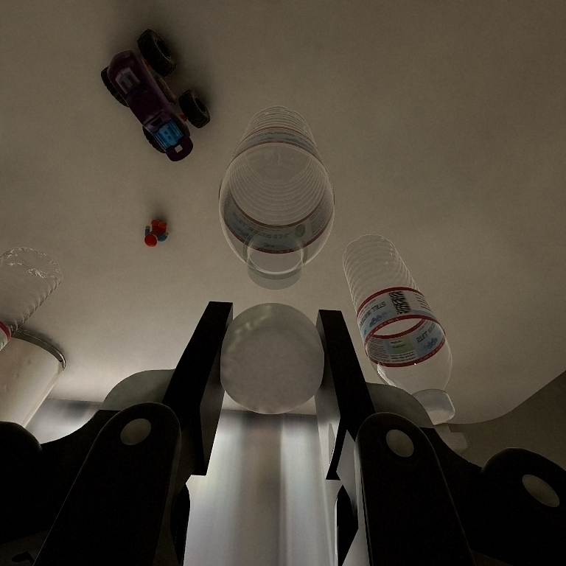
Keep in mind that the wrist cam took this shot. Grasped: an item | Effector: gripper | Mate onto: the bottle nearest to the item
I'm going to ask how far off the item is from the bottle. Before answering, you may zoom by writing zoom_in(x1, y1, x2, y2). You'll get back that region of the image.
zoom_in(110, 220, 350, 460)
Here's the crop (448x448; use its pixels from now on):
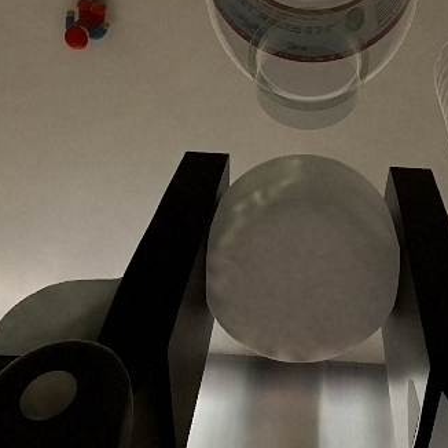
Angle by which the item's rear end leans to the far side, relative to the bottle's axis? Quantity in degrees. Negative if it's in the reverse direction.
-25.9
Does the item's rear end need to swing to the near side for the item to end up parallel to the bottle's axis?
No
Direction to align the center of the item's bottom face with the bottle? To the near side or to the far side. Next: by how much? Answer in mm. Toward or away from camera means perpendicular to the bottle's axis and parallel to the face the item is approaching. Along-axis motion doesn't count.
0.5 mm to the near side
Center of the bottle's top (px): (307, 90)
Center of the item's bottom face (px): (302, 240)
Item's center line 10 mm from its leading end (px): (301, 274)
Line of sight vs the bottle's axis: 36.5°
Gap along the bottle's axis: 38.5 mm
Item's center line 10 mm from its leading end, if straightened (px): (300, 298)
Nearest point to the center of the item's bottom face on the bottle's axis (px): (300, 238)
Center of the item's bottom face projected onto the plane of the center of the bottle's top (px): (309, 92)
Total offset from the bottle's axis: 0.6 mm
